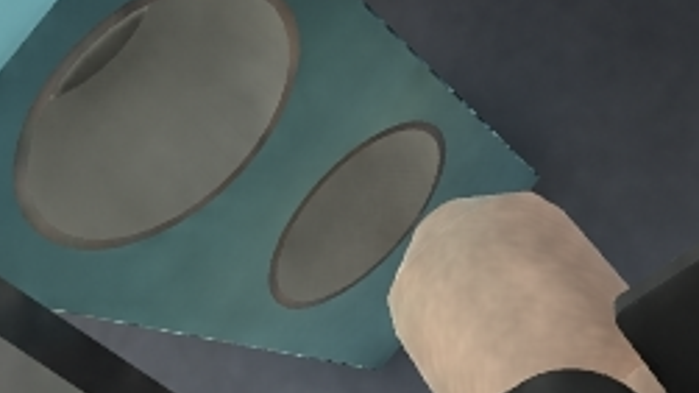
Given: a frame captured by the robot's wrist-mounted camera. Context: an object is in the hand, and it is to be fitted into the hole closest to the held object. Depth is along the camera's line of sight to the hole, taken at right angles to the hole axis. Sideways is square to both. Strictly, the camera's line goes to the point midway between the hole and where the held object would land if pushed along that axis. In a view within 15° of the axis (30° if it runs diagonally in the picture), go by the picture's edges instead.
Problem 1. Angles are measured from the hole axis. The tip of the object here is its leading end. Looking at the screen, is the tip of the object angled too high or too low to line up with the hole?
Too high

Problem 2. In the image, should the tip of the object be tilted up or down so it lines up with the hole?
down

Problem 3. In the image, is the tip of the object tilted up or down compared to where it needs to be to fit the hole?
up

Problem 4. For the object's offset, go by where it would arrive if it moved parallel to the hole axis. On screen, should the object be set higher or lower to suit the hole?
lower
